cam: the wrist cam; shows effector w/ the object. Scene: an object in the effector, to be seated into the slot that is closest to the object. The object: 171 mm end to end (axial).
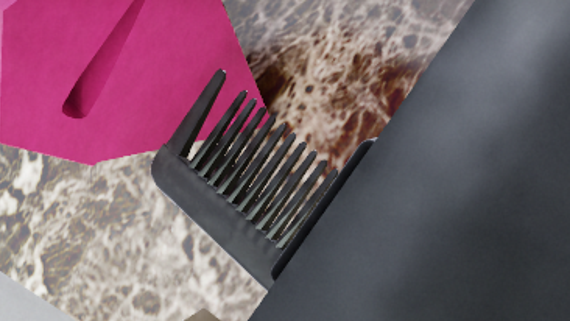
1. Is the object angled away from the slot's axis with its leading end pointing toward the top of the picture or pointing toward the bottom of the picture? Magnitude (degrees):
0 deg
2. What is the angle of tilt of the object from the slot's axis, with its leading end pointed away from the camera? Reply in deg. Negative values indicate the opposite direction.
-1
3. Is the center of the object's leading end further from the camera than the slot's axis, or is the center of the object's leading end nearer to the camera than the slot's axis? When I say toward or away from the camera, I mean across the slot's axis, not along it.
Further
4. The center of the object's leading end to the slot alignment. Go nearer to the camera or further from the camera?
Nearer
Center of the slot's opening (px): (107, 55)
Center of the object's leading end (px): (183, 121)
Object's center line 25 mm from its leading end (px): (272, 198)
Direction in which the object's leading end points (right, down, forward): [-0.66, -0.63, 0.41]
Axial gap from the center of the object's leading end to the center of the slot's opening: 21.0 mm
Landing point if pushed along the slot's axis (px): (118, 66)
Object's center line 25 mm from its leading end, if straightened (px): (272, 196)
